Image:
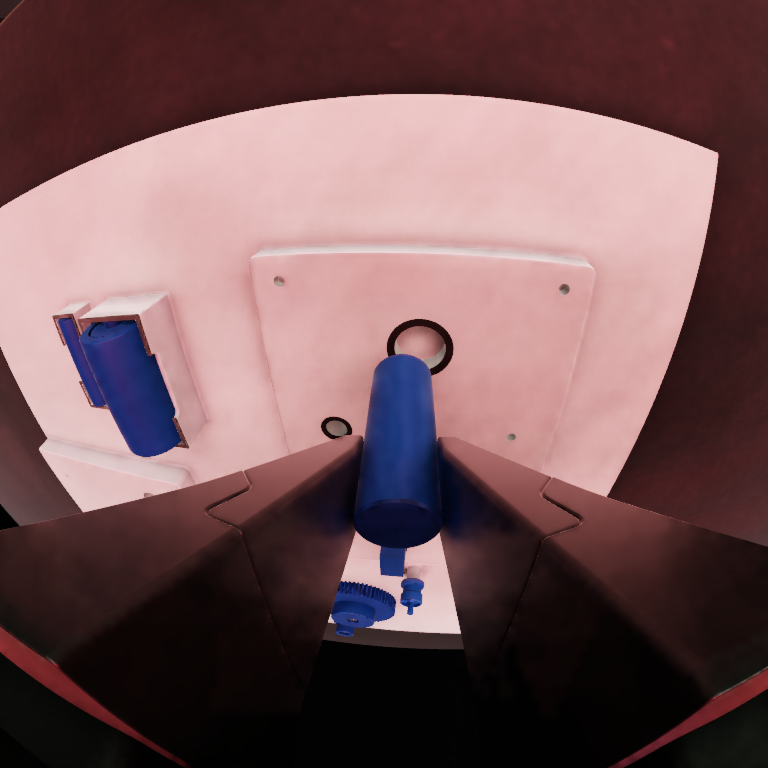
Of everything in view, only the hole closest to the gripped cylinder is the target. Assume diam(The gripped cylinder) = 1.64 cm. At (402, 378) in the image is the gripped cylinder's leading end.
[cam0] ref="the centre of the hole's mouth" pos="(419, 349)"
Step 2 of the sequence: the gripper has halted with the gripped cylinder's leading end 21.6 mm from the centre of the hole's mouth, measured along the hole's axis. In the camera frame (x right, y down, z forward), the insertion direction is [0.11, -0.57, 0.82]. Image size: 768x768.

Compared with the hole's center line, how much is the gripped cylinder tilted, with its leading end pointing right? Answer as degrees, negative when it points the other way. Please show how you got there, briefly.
Leading end at (402, 378)
30 mm back along its center line: (400, 455)
If it were straight, that would be at (391, 454)
The difference has a component of 8.2 px right
At about 4.6 px/mm, that's 8.2 / 4.6 = 1.8 mm
Its tail end leans asin(1.8 / 30) = 3° that way, so its leading end points left
So: -3
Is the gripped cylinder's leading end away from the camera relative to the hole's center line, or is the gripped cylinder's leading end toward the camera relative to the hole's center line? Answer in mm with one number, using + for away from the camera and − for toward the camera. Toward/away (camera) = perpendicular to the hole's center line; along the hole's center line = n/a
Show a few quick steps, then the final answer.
Leading end at (402, 378), hole at (419, 349)
Gap along the axis ≈ 21.6 mm
Pushed straight in, it lands at (407, 341)
Its miss has a component of 6.2 px toward the camera
Scale that way ≈ 2.65 px/mm
Offset = 6.2 / 2.65 = 2.3 mm
So: -2.3
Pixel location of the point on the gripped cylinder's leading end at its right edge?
(431, 380)
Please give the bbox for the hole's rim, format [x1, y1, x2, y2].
[394, 326, 445, 371]
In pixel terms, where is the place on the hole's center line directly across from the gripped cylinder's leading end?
(417, 386)
